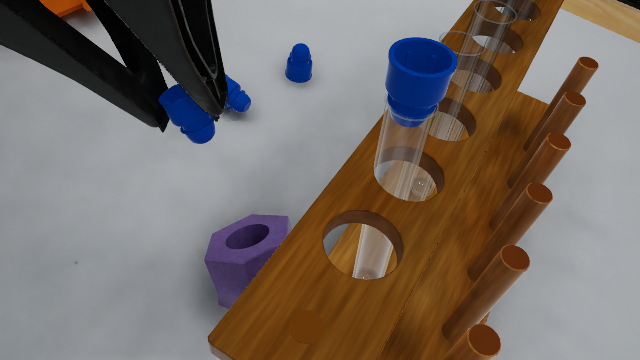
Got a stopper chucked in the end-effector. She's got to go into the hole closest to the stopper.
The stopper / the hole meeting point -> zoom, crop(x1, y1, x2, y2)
crop(40, 30, 340, 330)
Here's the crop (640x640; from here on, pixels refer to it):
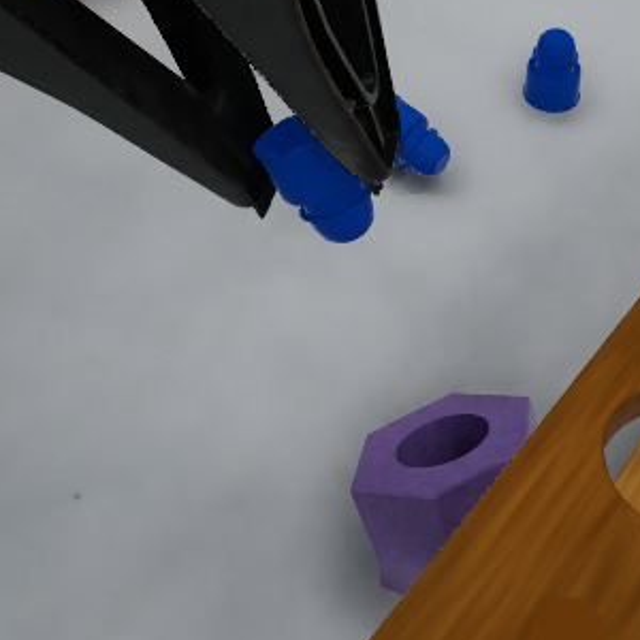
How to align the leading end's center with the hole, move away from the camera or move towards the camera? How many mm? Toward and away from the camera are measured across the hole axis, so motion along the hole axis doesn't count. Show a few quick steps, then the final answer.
Leading end at [351, 232], hole at [442, 439]
Gap along the axis ≈ 41.3 mm
Pushed straight in, it lands at [424, 434]
Its miss has a component of 11.1 px away from the camera
Scale that way ≈ 2.45 px/mm
Offset = 11.1 / 2.45 = 4.5 mm
=> 4.5 mm towards
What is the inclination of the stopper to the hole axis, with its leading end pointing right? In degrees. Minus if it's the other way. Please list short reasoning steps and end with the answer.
Leading end at [351, 232]
20 mm back along its center line: [301, 129]
If it were straight, that would be at [311, 120]
The difference has a component of 12.4 px left
At about 6.3 px/mm, that's 12.4 / 6.3 = 2.0 mm
Its back end leans asin(2.0 / 20) = 6° that way, so its leading end points right
=> 6
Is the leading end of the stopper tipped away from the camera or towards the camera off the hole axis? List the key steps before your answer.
If it were straight, the stopper would be seen about 75° from end-on
It's seen about 64° from end-on
Its back end leans 75 - 64 = 11° towards the camera, so its leading end points away from the camera
=> Away
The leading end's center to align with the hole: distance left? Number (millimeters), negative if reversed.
-2.8
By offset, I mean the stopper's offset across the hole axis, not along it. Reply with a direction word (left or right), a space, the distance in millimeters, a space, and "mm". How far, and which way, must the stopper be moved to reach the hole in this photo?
right 2.8 mm
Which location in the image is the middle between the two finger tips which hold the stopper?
[323, 171]
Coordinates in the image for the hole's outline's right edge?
[488, 422]
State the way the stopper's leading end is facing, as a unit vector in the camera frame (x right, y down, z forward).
[0.27, 0.77, 0.57]
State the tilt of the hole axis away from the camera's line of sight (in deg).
63
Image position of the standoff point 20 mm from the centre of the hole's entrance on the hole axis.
[408, 344]
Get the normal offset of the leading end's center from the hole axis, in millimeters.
5.3
